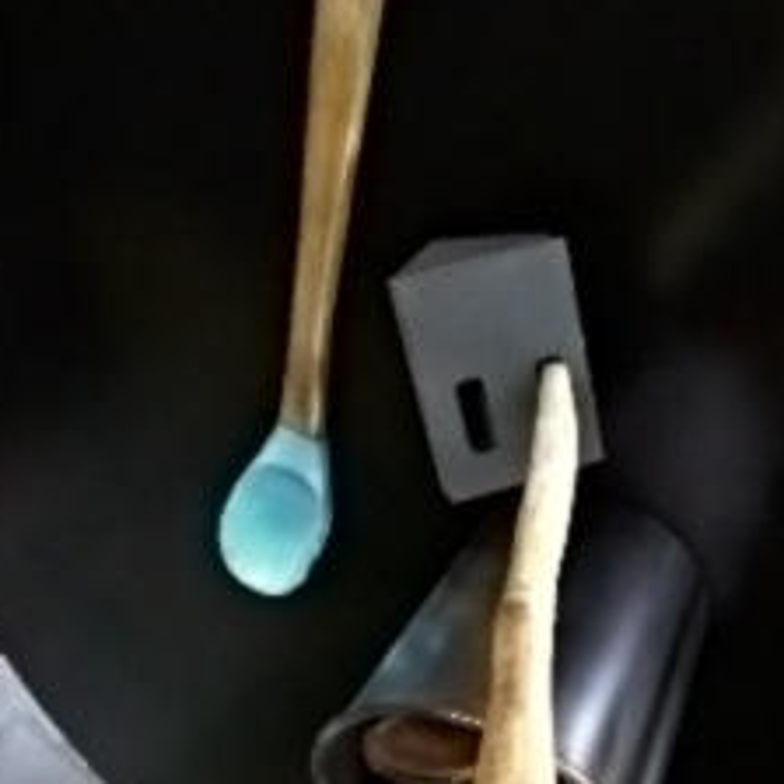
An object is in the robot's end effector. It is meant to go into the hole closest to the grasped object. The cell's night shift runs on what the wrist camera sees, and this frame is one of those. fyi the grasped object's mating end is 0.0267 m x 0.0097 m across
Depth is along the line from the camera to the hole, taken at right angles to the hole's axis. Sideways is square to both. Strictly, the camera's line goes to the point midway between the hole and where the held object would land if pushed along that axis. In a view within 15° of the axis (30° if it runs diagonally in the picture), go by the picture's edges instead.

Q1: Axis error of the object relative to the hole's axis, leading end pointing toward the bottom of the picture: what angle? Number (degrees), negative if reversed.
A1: -12
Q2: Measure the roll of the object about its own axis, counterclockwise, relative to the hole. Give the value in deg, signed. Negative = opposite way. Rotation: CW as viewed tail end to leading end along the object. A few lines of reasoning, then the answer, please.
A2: Across its leading end, its midline runs from [548, 400] to [571, 396]
Matched to the hole, that would run from [548, 401] to [571, 396]
So it's rolled about 0°
Answer: 0
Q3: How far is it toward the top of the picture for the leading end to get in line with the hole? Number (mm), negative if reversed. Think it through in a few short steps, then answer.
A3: Leading end at [559, 398], hole at [555, 394]
Gap along the axis ≈ 8.5 mm
Pushed straight in, it lands at [554, 395]
Its miss has a component of 1.3 px toward the bottom of the picture
Scale that way ≈ 2.79 px/mm
Offset = 1.3 / 2.79 = 0.5 mm
Answer: 0.5
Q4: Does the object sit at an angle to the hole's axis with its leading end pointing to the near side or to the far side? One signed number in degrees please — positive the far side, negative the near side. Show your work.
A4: Leading end at [559, 398]
50 mm back along its center line: [556, 436]
If it were straight, that would be at [598, 419]
The difference has a component of 28.0 px to the near side
At about 2.98 px/mm, that's 28.0 / 2.98 = 9.4 mm
Its tail end leans asin(9.4 / 50) = 11° that way, so its leading end points to the far side
Answer: 11
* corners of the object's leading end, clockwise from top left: [541, 364], [564, 359], [577, 431], [555, 435]
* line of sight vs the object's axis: 13 degrees
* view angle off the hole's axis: 16 degrees
